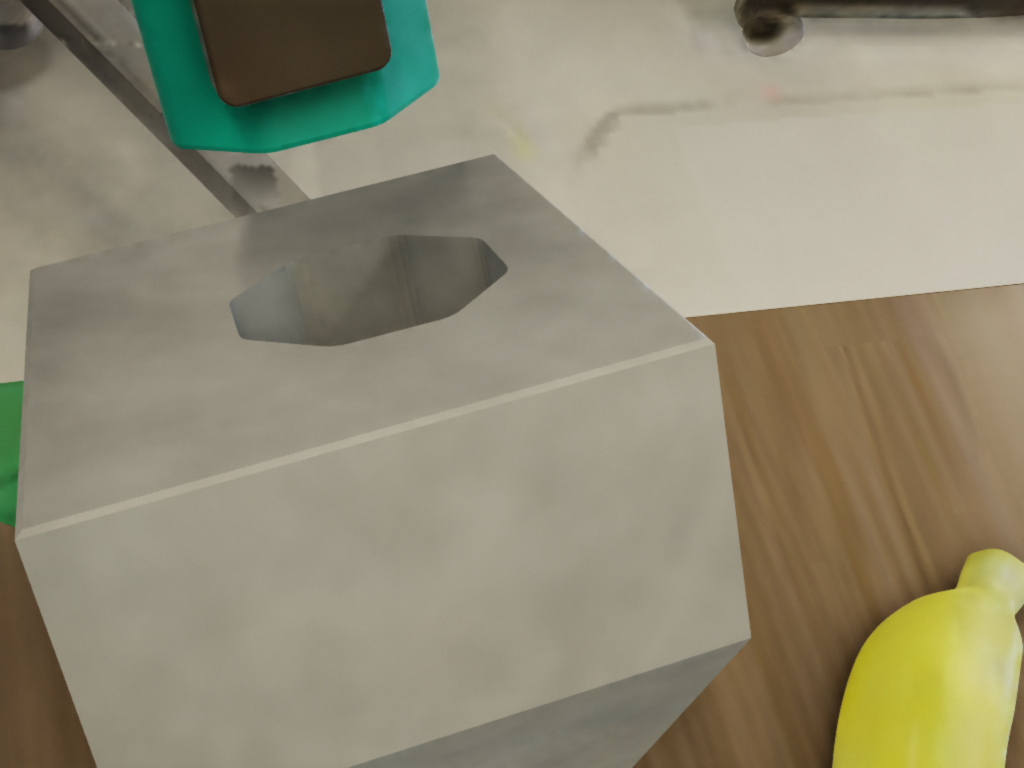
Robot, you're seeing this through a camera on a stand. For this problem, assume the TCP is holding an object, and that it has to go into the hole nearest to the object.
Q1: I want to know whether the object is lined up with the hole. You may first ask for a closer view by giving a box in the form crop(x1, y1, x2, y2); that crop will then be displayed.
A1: crop(140, 0, 740, 600)
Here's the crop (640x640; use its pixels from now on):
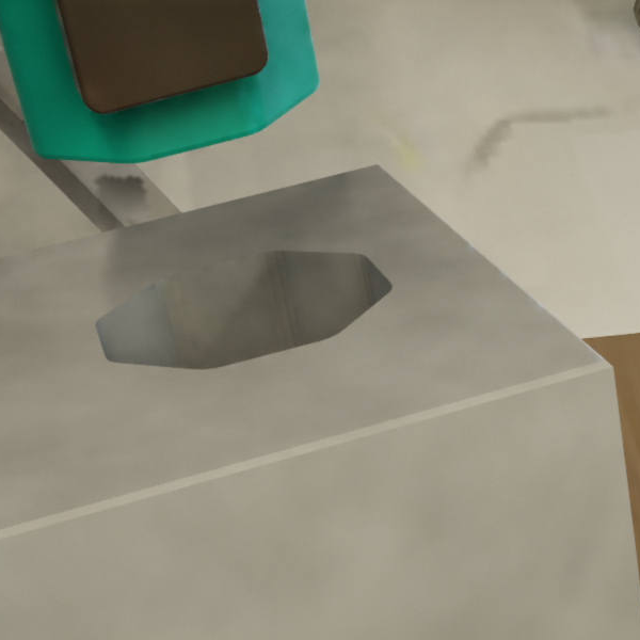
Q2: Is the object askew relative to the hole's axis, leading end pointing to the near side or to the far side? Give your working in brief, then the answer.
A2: If it were straight, the object would be seen about 78° from end-on
It's seen about 72° from end-on
Its tail end leans 78 - 72 = 6° to the near side, so its leading end points to the far side
Answer: far side
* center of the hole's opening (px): (241, 305)
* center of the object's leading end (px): (171, 106)
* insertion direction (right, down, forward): [0.17, 0.89, 0.42]
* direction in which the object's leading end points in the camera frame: [0.16, 0.85, 0.50]
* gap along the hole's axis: 28.7 mm
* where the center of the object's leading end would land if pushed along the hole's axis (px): (219, 310)
